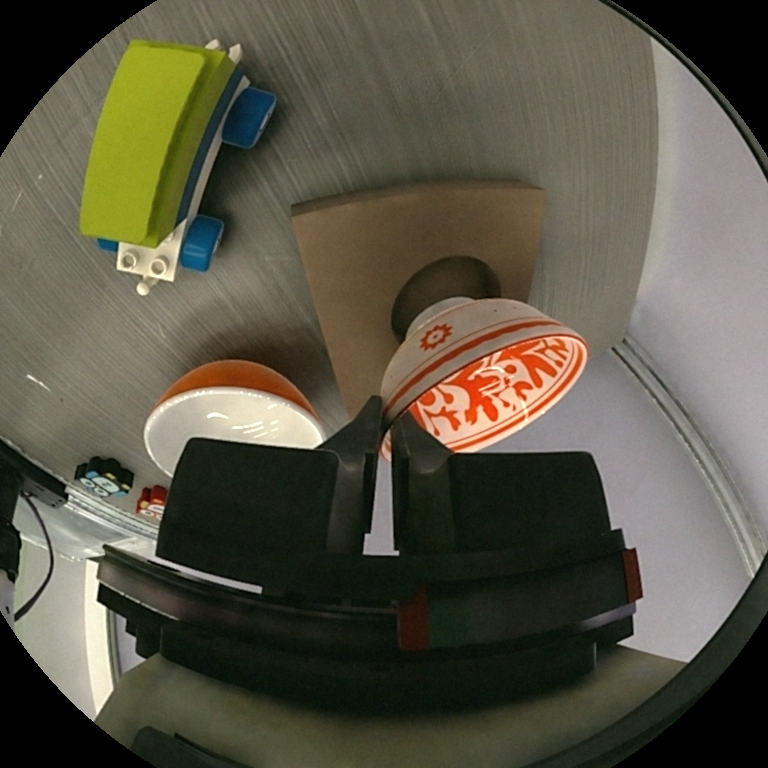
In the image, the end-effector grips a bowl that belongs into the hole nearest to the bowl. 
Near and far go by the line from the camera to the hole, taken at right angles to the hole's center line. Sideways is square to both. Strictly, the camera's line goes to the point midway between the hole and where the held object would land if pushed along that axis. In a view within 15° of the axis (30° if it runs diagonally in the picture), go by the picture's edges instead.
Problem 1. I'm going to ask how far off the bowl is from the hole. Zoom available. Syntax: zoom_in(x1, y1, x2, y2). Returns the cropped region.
zoom_in(300, 190, 600, 490)
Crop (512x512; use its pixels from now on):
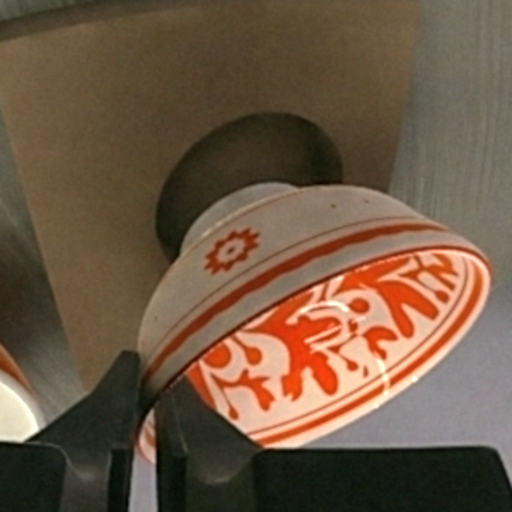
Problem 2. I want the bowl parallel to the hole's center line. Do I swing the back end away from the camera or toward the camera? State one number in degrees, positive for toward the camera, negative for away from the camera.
9
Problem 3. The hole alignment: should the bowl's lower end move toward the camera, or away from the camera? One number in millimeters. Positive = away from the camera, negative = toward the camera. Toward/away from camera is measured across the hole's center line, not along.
-4.7
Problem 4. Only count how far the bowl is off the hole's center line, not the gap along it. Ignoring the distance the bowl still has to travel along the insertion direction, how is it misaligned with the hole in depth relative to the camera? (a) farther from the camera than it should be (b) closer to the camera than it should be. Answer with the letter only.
a
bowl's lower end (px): (248, 237)
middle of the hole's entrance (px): (255, 207)
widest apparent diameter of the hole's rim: 204 px
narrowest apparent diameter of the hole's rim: 154 px
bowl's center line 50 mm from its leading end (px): (313, 358)
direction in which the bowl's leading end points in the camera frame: [-0.29, -0.80, 0.52]
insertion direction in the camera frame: [-0.26, -0.70, 0.66]
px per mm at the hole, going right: 2.9
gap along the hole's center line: 5.5 mm
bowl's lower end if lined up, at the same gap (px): (261, 216)
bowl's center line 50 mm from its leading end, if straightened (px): (317, 342)
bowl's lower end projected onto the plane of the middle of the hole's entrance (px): (242, 228)
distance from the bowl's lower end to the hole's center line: 9.4 mm
